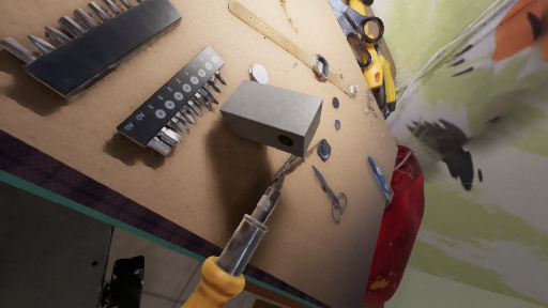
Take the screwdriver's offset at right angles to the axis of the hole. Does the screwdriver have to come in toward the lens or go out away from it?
in
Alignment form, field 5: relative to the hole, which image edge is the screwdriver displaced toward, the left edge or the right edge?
Right edge
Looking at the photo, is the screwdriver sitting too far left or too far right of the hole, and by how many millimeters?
Too far right, 10.6 mm
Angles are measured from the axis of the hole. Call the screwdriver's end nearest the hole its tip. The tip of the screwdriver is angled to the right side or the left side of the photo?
It is angled to the right side.
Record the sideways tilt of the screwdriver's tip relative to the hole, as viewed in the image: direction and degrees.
Right, 4°
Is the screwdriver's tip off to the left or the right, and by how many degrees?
The right, 4°
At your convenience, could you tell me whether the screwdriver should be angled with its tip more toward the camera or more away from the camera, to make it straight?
Away
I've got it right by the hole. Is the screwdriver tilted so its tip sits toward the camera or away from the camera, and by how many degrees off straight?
Tip toward the camera, 7°
